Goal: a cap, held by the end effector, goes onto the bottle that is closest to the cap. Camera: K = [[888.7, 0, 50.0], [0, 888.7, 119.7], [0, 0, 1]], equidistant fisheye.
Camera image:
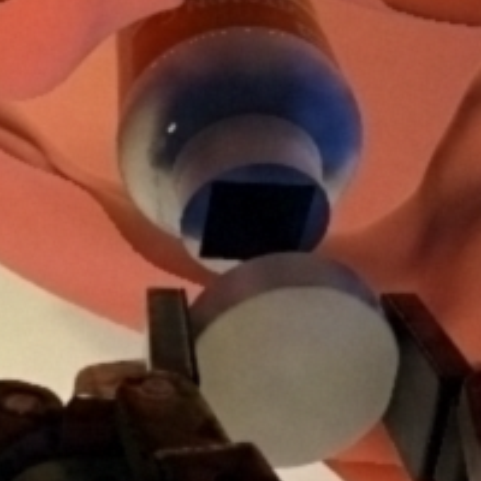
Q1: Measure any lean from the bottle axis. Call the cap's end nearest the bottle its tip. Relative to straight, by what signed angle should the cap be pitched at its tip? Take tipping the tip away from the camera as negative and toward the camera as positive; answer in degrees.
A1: +18°

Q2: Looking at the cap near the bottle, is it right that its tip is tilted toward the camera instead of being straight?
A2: No

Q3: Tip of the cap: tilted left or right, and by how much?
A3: Left by 3°

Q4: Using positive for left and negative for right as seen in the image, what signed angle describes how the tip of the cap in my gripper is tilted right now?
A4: 3°

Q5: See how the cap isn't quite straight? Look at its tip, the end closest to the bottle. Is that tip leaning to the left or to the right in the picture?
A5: Left

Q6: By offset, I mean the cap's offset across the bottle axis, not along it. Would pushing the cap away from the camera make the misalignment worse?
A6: Yes

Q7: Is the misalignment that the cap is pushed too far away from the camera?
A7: Yes

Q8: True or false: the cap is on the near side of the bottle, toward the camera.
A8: False
